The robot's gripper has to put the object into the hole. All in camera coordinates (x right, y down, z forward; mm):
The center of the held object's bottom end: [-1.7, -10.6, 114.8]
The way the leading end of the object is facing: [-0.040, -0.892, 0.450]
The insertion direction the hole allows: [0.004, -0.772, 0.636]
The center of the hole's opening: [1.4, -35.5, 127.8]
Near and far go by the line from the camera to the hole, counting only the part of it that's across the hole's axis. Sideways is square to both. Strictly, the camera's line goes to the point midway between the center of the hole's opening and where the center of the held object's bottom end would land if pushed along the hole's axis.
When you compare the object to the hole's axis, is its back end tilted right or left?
Right
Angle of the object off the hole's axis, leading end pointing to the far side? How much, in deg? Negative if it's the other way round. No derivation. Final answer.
-12.7
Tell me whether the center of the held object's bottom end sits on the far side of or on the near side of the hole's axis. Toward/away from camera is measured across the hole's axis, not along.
Far side
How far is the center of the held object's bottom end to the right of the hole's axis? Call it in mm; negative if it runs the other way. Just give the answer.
-2.9
